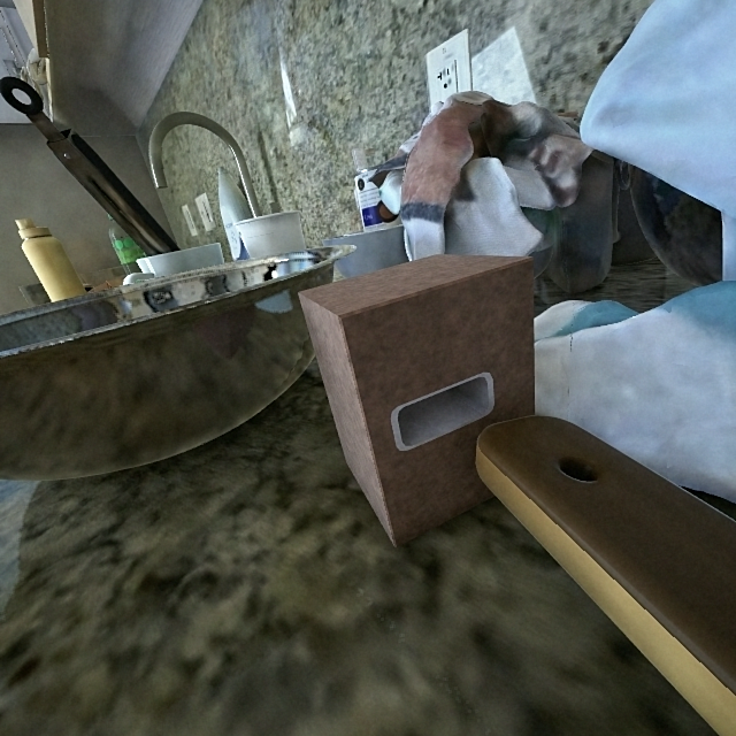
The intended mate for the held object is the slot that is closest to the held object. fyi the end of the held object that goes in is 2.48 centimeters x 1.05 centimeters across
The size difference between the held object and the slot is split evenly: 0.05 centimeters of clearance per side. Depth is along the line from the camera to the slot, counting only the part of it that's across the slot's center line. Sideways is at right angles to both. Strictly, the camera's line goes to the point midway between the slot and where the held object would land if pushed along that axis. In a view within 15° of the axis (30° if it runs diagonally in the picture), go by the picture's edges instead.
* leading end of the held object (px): (507, 433)
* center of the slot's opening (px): (445, 411)
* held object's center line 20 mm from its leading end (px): (576, 491)
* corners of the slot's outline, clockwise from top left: (395, 410), (486, 373), (489, 412), (403, 449)
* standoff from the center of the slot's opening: 8.9 mm
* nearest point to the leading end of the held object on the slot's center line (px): (468, 427)
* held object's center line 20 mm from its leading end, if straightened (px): (583, 484)
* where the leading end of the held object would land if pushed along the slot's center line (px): (482, 417)
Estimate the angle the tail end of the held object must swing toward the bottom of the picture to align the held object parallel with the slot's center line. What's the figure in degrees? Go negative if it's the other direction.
-6
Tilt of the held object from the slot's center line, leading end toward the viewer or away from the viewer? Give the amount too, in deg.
1 deg away
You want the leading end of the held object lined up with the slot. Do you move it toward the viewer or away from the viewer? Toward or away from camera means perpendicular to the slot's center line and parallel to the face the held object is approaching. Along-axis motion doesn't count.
toward
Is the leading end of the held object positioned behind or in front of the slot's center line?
behind
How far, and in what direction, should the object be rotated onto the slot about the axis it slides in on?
9 degrees counterclockwise
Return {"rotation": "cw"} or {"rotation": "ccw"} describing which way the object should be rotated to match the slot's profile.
{"rotation": "ccw"}
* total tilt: 6 deg
